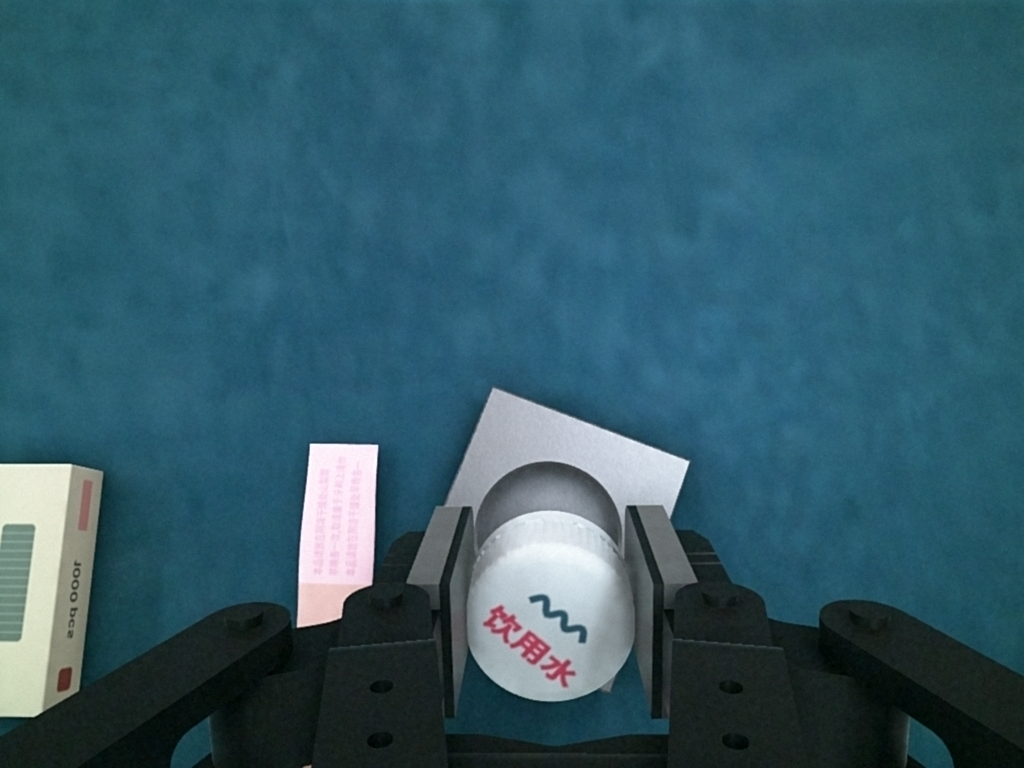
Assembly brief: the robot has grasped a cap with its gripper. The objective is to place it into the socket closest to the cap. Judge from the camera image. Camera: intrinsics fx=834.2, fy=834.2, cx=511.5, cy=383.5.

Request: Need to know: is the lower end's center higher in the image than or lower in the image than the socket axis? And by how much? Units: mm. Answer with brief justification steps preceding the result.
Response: Lower end at (549, 585), socket at (548, 535)
Gap along the axis ≈ 18.0 mm
Pushed straight in, it lands at (548, 583)
Its miss has a component of 48.7 px toward the bottom of the picture
Scale that way ≈ 4.73 px/mm
Offset = 48.7 / 4.73 = 10.3 mm
=> lower, 10.3 mm
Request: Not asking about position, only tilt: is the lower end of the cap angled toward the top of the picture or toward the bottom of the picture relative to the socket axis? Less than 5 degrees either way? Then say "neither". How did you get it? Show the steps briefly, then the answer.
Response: Lower end at (549, 585)
10 mm back along its center line: (549, 609)
If it were straight, that would be at (550, 586)
The difference has a component of 23.5 px toward the bottom of the picture
At about 5.67 px/mm, that's 23.5 / 5.67 = 4.1 mm
Its tail end leans asin(4.1 / 10) = 24° that way, so its lower end points toward the top of the picture
=> up
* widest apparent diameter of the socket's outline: 151 px
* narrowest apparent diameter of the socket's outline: 147 px
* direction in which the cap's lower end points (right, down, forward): [0.04, -0.21, 0.98]
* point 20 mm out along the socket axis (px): (549, 531)
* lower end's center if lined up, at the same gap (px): (549, 531)
